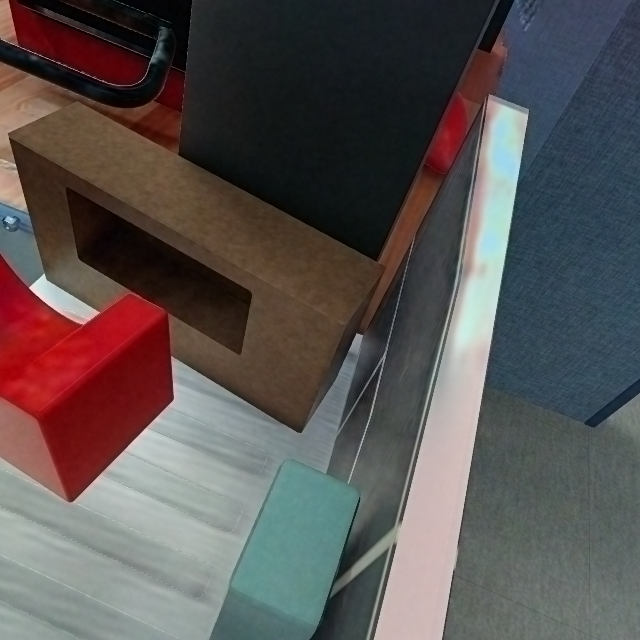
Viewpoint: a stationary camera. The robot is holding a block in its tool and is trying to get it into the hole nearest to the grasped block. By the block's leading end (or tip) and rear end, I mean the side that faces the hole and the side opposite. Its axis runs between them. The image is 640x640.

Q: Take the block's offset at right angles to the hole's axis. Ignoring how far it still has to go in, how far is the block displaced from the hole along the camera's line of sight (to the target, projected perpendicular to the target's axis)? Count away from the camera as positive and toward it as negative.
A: -14.2 mm

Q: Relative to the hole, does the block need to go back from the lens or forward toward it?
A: Back from the lens, 14.2 mm.

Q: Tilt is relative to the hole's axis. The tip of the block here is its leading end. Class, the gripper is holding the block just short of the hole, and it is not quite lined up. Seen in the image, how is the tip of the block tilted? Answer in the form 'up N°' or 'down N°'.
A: down 3°

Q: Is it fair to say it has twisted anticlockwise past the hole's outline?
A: Yes

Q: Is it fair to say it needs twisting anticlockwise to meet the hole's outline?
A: No

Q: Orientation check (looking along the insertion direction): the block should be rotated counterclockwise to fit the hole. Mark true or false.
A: False

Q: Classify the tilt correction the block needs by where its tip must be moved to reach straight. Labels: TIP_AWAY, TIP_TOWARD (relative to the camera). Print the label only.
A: TIP_TOWARD

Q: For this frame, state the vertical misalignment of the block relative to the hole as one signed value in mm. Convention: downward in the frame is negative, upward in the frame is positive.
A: +9.0 mm

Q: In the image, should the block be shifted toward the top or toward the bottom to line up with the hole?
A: Toward the bottom

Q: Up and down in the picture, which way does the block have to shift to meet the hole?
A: Down
